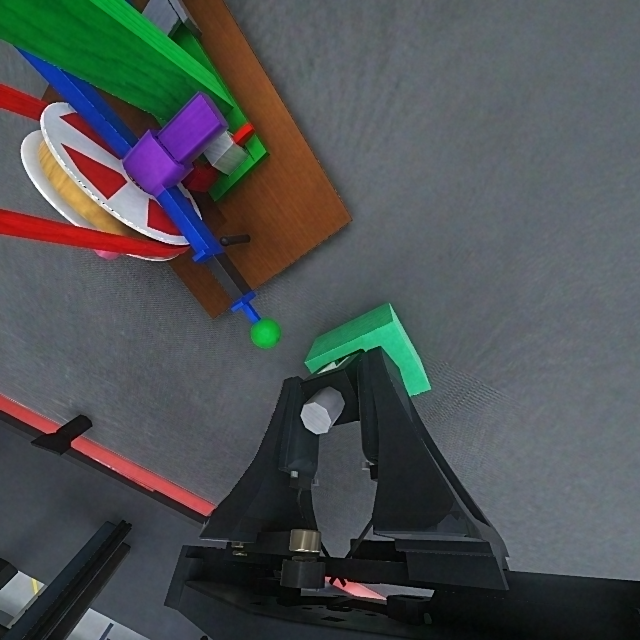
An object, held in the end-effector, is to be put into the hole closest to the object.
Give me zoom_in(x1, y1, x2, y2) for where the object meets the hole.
zoom_in(260, 320, 440, 500)
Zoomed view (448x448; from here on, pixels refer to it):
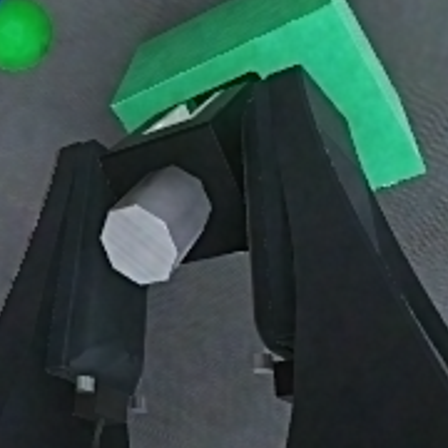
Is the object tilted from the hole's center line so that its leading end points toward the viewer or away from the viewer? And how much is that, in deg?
away, 10.2°
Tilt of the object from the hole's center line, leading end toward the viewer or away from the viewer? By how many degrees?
away, 10.2°
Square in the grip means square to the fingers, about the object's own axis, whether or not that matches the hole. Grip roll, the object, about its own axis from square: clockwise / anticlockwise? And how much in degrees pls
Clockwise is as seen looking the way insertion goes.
clockwise, 0.2°
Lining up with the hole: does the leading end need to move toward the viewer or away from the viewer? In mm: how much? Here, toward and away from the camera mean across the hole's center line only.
away, 2.3 mm
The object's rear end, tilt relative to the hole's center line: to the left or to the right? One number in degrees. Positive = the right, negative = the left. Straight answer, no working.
-15.1
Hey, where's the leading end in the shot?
(223,146)
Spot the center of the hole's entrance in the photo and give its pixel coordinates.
(230,133)
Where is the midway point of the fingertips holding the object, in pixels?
(194,134)
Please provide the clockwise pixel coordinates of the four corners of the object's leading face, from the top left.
(155,113), (253,78), (299,182), (196,208)
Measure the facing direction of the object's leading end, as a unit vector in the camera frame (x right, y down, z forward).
[0.43, -0.15, 0.89]
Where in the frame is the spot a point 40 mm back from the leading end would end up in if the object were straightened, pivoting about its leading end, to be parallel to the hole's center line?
(206,274)
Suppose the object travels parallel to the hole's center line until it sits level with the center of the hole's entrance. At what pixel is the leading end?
(226,124)
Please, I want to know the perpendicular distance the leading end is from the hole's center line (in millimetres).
2.7 mm
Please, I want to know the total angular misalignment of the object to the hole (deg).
18.2°
